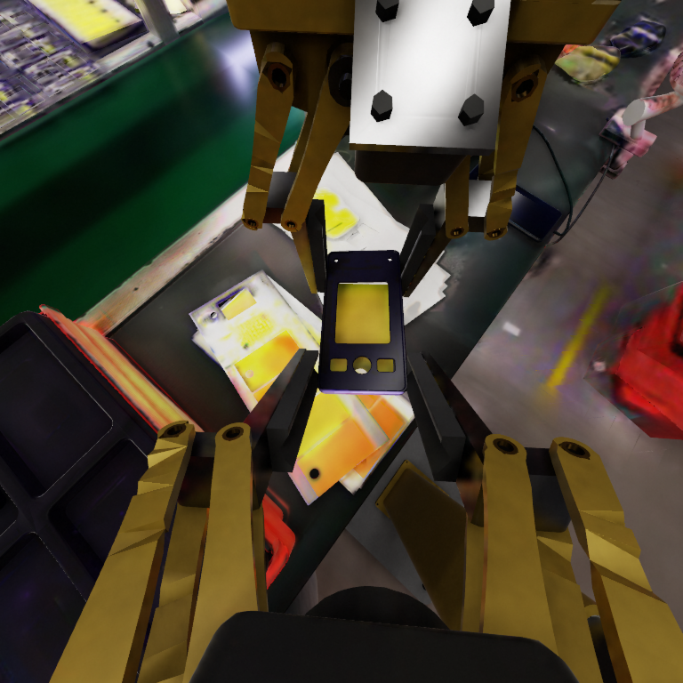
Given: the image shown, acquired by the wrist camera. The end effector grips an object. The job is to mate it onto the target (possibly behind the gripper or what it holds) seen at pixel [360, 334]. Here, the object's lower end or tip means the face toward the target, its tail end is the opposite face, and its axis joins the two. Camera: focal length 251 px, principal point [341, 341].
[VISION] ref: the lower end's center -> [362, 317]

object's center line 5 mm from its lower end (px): [362, 313]
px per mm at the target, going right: 1.4
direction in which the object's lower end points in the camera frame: [0.07, 0.38, 0.92]
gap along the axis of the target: 11.6 mm
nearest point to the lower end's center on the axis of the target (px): [362, 328]
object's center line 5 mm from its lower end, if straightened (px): [363, 314]
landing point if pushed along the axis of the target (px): [361, 323]
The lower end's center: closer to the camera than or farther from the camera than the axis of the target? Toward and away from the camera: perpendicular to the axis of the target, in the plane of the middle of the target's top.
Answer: farther
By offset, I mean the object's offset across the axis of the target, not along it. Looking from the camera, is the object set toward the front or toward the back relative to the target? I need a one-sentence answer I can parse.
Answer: It is set toward the back.
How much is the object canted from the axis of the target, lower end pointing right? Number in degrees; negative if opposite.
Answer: 6
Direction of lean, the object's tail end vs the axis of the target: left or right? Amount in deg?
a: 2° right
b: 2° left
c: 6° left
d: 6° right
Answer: c
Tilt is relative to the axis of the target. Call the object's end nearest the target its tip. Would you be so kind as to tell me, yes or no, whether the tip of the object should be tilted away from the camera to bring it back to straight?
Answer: Yes
